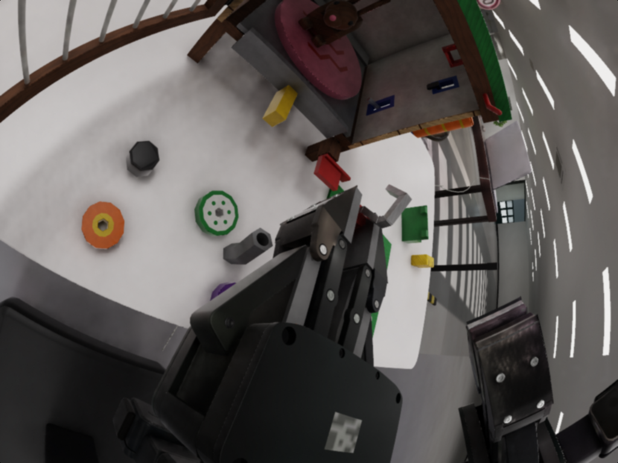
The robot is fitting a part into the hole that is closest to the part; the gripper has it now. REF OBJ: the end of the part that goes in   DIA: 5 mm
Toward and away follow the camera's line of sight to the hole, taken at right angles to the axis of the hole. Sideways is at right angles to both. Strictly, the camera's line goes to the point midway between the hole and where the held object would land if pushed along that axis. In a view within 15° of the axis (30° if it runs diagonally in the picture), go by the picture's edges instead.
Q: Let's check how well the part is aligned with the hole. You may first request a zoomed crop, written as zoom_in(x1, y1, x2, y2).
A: zoom_in(230, 190, 330, 290)
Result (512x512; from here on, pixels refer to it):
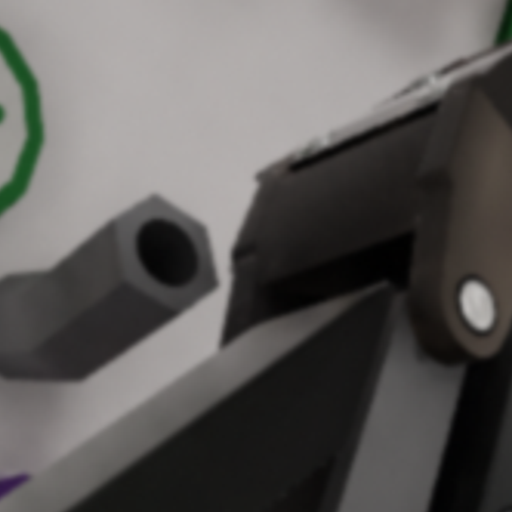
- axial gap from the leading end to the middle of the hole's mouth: 2.1 mm
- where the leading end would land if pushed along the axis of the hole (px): [226, 275]
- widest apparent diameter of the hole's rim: 74 px
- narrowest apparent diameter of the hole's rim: 54 px
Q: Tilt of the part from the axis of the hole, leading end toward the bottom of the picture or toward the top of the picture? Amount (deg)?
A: Unclear from this view: somewhere between 29° up and 2° down. A closer look or another angle would help.
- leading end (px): [234, 270]
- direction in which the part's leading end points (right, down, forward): [-0.71, 0.25, 0.66]
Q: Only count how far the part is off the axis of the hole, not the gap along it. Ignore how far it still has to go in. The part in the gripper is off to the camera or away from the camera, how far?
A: Away from the camera, 6.8 mm.
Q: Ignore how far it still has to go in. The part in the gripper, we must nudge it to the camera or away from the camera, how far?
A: To the camera, 6.8 mm.
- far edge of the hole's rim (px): [189, 237]
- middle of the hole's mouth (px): [167, 252]
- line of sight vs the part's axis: 41°
